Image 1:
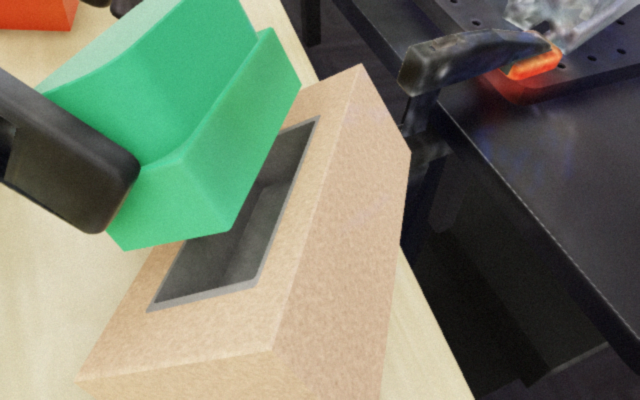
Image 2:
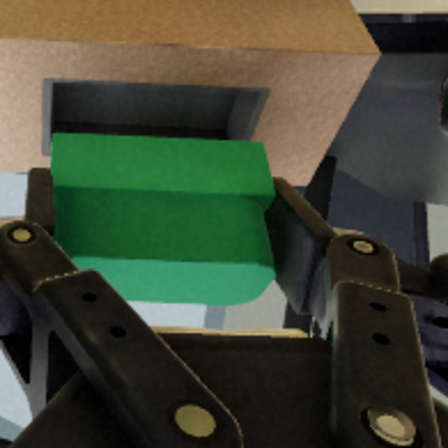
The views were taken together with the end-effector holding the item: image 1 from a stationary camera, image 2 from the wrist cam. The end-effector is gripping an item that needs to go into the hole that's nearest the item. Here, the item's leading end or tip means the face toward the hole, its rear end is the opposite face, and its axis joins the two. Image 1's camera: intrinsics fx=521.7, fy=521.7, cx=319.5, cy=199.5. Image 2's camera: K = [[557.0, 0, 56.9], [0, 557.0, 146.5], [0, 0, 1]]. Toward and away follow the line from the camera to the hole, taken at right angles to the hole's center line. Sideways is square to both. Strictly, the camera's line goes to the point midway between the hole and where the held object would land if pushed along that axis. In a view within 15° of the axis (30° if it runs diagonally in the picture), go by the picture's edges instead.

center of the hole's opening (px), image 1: (243, 202)
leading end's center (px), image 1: (222, 157)
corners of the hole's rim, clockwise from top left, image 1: (235, 152), (316, 119), (254, 278), (152, 304)
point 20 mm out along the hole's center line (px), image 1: (199, 148)
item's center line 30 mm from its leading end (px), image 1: (156, 57)
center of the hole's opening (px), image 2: (148, 125)
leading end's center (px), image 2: (149, 167)
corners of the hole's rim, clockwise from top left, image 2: (51, 81), (261, 91), (233, 163), (49, 154)
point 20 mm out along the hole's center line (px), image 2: (153, 170)
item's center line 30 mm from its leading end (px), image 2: (157, 253)
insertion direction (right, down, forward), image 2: [0.04, -0.73, 0.69]
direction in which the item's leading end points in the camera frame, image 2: [0.03, -0.79, 0.61]
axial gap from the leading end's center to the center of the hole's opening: 15.0 mm
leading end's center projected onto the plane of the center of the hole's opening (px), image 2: (146, 134)
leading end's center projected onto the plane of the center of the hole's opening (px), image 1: (254, 197)
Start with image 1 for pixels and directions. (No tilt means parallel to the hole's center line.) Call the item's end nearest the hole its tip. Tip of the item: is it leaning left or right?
Left.
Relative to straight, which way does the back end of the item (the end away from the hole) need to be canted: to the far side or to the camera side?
Far side
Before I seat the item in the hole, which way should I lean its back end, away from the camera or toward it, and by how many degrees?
Away from the camera, by 3 degrees.
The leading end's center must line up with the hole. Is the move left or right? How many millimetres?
left, 3.3 mm
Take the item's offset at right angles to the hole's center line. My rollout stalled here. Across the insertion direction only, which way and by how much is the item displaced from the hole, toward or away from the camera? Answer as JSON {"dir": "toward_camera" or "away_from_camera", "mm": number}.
{"dir": "toward_camera", "mm": 2.7}
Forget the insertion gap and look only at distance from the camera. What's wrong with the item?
Too close to the camera.
